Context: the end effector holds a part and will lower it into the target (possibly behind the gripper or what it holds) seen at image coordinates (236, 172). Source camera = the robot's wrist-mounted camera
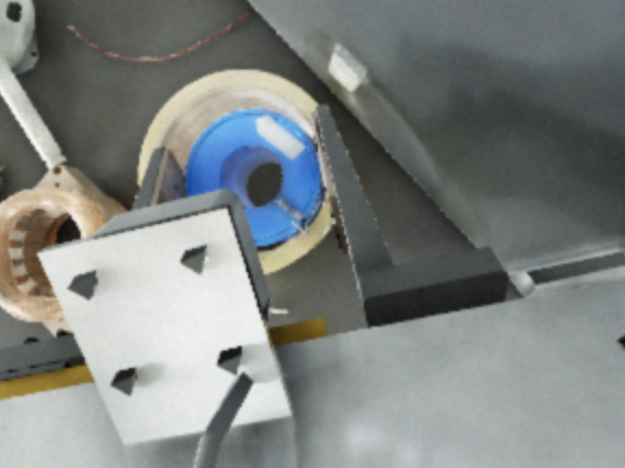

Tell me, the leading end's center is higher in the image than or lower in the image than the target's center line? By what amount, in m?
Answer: lower, 0.0074 m
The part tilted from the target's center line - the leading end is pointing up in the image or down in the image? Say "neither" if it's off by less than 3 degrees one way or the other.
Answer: neither
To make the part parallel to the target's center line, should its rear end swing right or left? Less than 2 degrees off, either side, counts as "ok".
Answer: ok
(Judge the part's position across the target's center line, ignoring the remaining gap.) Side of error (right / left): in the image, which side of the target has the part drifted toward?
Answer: Right
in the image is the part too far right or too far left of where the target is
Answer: too far right
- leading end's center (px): (271, 187)
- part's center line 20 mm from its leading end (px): (263, 183)
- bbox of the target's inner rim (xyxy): [155, 87, 321, 257]
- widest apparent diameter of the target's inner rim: 172 px
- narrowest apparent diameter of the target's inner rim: 165 px
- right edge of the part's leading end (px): (326, 186)
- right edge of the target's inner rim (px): (322, 170)
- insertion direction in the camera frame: [0.16, 0.06, 0.98]
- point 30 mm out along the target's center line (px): (217, 164)
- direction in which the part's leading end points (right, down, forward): [0.15, 0.07, 0.99]
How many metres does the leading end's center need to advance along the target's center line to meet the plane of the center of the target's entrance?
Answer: Hard to tell at this size: roughly 0.0000 to 0.0070 m. A closer look would help.
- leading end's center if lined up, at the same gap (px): (235, 171)
